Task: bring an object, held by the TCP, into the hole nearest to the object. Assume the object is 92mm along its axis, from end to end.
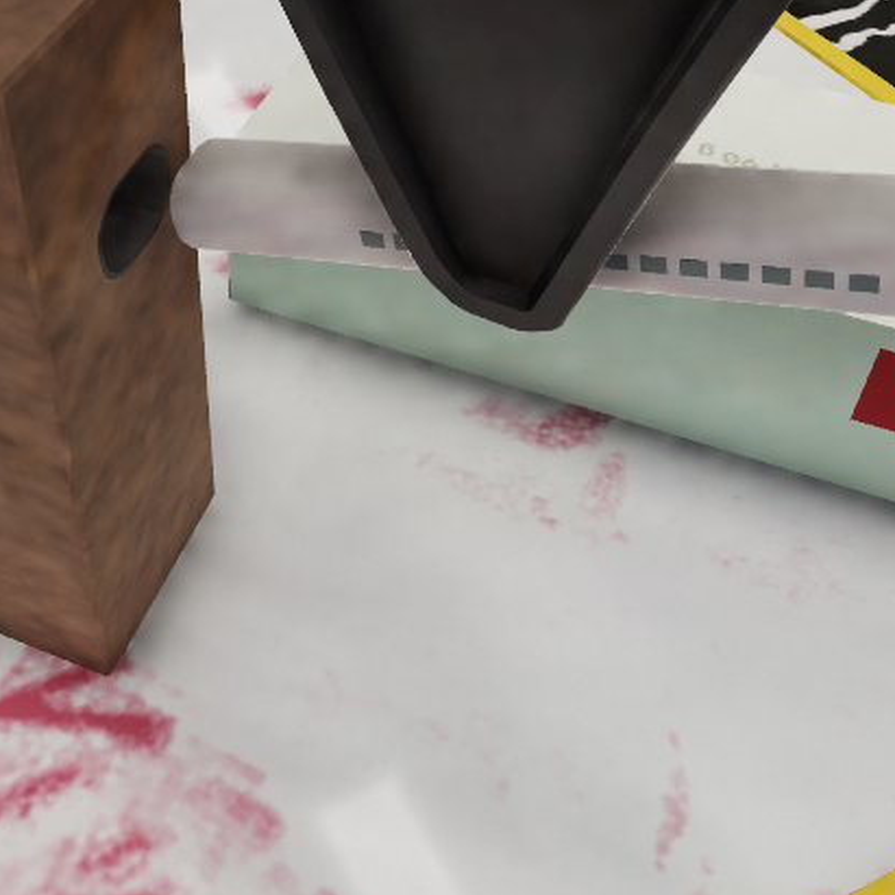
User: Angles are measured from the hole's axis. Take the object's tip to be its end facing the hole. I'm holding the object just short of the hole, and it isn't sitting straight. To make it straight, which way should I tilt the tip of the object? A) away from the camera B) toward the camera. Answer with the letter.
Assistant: B
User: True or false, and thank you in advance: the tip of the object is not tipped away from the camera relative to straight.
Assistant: False
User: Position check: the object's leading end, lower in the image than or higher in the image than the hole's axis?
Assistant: Higher
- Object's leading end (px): [196, 191]
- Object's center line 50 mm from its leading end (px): [653, 226]
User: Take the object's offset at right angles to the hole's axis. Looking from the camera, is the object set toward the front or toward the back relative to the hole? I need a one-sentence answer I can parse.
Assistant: It is set toward the back.
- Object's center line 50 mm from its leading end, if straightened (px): [646, 317]
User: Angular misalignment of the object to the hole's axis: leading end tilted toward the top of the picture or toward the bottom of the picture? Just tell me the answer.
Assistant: Down
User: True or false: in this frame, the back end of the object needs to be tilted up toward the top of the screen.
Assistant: False
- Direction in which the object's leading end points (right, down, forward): [-0.90, -0.09, 0.43]
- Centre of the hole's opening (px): [135, 211]
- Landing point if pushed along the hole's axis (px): [176, 186]
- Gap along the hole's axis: 2.5 mm
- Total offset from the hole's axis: 9.6 mm
